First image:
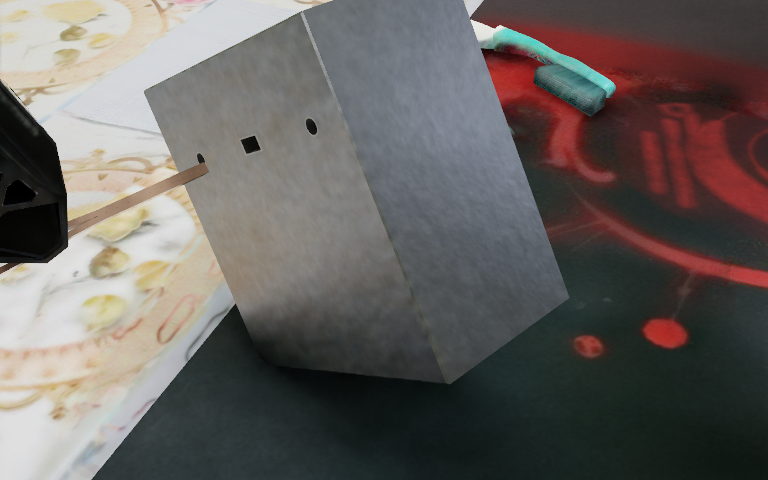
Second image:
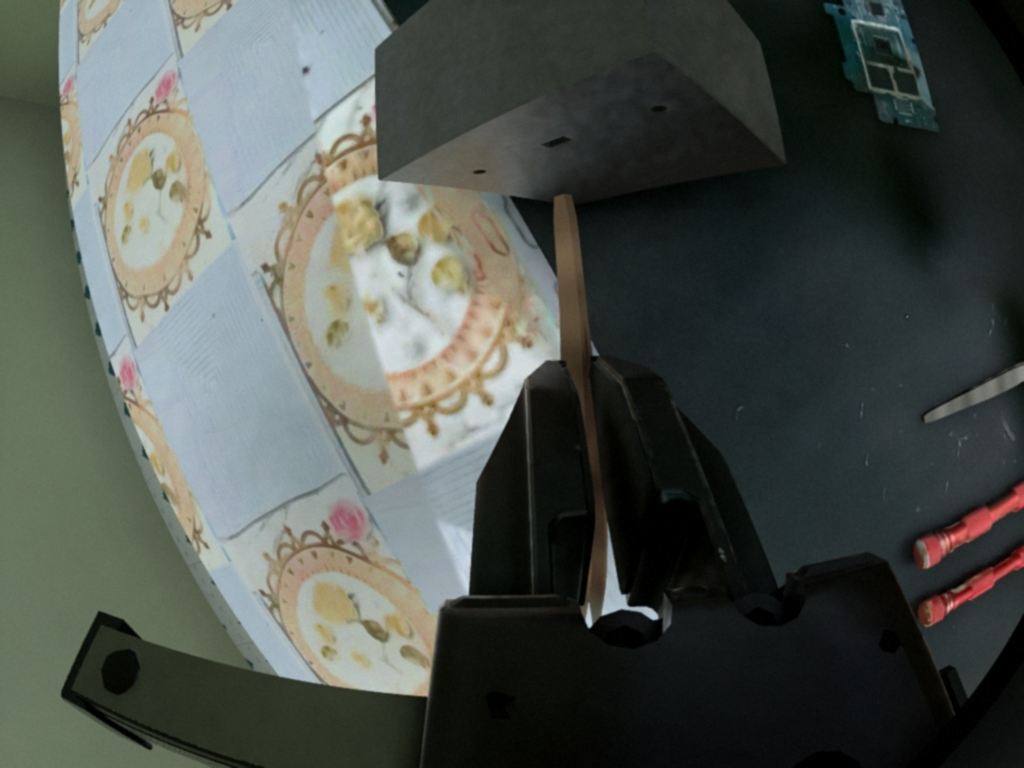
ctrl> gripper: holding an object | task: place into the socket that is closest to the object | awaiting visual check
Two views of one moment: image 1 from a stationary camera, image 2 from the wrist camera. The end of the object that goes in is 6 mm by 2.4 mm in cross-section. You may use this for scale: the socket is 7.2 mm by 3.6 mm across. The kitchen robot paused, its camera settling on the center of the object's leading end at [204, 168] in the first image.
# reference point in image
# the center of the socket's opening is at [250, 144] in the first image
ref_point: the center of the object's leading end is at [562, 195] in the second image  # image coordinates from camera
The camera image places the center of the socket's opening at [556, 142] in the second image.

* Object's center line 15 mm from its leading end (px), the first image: [146, 195]
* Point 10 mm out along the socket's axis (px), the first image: [215, 160]
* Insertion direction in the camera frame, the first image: [0.72, -0.41, 0.56]
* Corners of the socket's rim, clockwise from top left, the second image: [539, 144], [563, 136], [573, 139], [549, 147]
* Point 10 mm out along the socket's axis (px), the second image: [560, 182]
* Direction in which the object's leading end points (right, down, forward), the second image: [-0.09, -0.98, -0.17]
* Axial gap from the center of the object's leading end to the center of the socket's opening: 13.1 mm
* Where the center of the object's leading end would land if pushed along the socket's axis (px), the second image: [556, 143]
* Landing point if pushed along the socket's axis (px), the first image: [250, 148]
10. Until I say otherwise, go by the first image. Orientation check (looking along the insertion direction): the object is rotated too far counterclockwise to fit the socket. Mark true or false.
True
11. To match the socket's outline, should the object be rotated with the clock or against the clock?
with
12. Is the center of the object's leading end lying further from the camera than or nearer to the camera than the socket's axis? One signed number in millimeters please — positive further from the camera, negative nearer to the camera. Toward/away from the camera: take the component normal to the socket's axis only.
0.5
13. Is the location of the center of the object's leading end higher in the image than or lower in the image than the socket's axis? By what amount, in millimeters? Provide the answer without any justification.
Lower, 0.7 mm
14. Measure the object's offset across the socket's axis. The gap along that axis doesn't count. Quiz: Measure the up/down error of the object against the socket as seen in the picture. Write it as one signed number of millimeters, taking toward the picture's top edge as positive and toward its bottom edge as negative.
-0.7 mm
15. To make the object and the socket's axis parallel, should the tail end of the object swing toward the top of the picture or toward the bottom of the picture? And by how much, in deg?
Up, 1°
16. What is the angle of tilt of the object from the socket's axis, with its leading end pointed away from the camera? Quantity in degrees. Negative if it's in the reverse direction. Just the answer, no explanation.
-1
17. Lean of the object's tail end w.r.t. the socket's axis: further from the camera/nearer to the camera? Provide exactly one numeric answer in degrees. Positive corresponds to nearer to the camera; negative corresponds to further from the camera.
-1
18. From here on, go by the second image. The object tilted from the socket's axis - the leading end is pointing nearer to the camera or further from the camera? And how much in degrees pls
Nearer, 1°
